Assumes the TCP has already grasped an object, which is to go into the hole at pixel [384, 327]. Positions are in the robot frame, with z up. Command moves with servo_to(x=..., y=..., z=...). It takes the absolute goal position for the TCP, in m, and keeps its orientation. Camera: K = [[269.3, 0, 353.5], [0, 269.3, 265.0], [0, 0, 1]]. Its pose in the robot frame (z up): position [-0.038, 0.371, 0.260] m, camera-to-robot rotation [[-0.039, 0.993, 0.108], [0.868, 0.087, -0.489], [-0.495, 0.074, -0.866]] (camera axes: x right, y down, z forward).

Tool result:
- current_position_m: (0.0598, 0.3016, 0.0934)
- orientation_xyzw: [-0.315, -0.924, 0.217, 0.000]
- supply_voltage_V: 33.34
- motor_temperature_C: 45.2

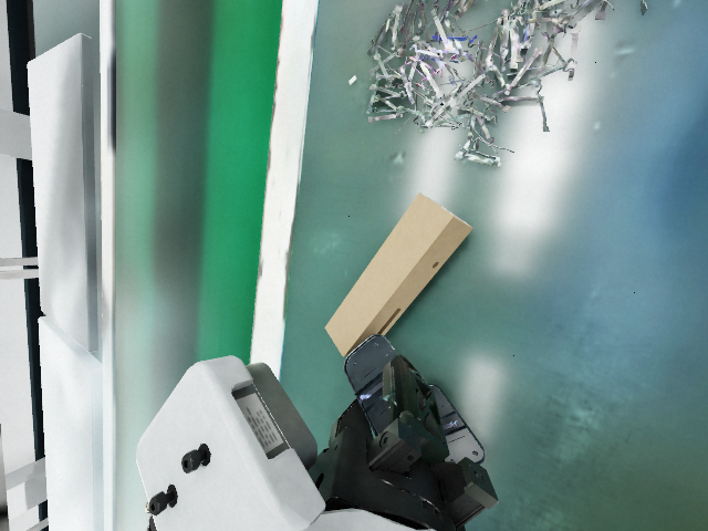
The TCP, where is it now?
(0.0598, 0.3016, 0.0934)
